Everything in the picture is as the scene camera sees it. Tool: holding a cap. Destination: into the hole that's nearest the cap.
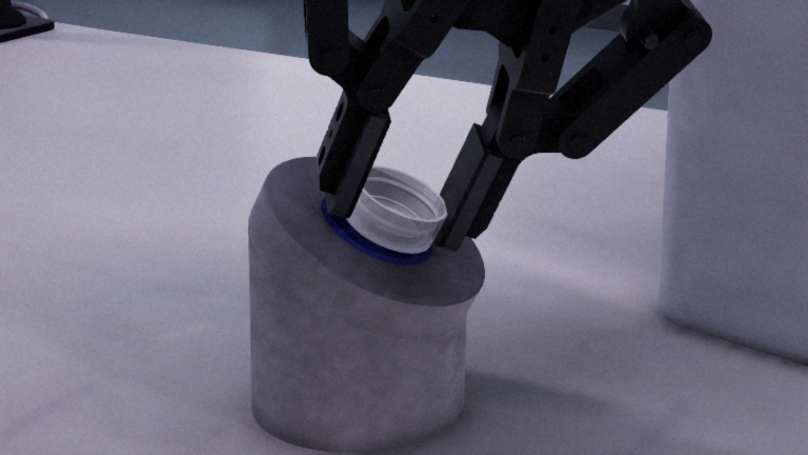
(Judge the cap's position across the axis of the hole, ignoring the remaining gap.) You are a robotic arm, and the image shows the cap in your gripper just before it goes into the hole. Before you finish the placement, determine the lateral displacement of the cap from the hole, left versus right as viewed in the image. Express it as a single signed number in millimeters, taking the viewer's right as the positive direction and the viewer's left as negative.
+2.7 mm

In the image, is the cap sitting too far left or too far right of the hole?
Right
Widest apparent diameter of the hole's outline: 99 px
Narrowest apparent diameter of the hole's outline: 46 px
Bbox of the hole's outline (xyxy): [331, 196, 422, 257]

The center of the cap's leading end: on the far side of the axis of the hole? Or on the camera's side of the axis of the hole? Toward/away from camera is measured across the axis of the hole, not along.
Camera's side
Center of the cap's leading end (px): (386, 226)

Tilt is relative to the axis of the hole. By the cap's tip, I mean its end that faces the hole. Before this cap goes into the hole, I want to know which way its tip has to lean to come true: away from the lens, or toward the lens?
Away from the lens

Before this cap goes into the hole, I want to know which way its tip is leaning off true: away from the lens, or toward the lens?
Toward the lens
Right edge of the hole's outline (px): (421, 249)
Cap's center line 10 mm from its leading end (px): (398, 200)
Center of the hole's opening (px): (377, 226)
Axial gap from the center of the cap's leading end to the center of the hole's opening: 2.4 mm
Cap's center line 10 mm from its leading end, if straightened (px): (399, 201)
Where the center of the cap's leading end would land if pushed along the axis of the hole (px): (383, 231)
